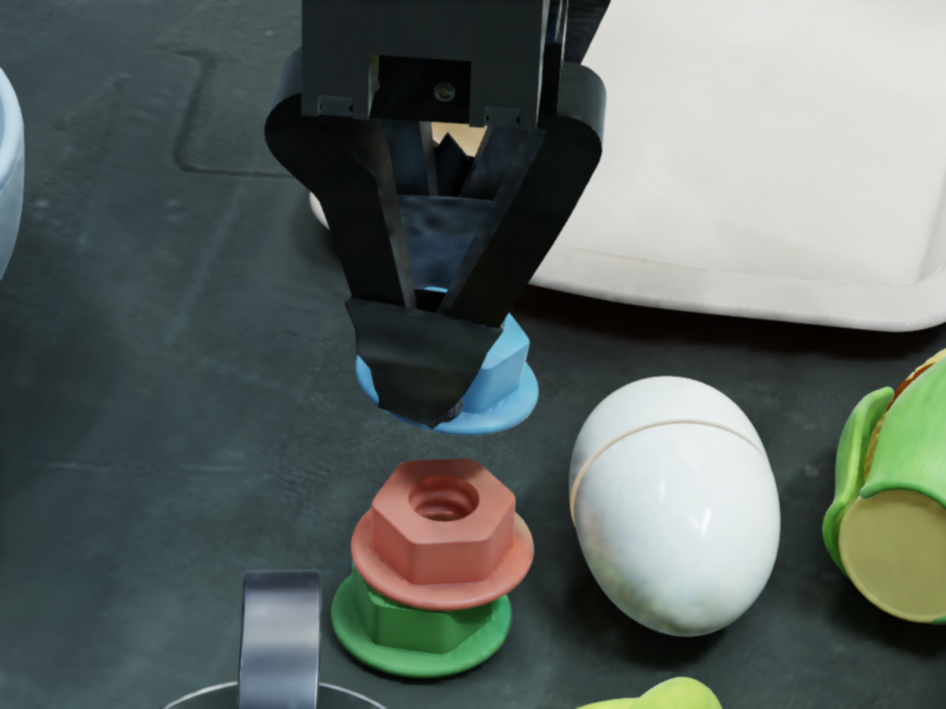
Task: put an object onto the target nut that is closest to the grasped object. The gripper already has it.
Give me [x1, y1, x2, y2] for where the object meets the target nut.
[300, 260, 600, 560]
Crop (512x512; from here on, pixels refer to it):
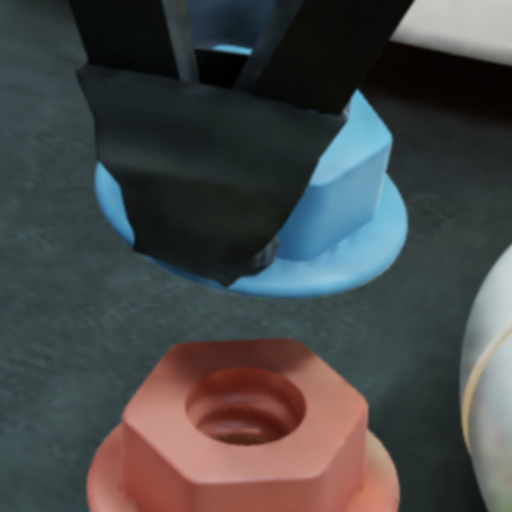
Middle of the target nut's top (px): (244, 406)
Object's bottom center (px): (249, 210)
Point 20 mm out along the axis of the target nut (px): (248, 262)
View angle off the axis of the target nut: 50 degrees
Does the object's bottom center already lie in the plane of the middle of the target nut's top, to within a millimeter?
No
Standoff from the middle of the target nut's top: 16.6 mm
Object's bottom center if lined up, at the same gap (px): (248, 287)
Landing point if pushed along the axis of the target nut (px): (246, 328)
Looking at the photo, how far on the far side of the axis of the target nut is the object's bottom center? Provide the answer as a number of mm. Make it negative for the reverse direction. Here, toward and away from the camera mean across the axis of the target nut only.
+13.5
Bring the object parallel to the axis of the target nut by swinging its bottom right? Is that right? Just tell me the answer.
Yes
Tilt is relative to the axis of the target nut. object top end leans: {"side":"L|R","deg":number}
{"side":"R","deg":9}
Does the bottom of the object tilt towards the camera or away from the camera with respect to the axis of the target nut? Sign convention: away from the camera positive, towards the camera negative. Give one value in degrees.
-3
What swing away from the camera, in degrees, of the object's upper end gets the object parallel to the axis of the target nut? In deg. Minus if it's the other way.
-3
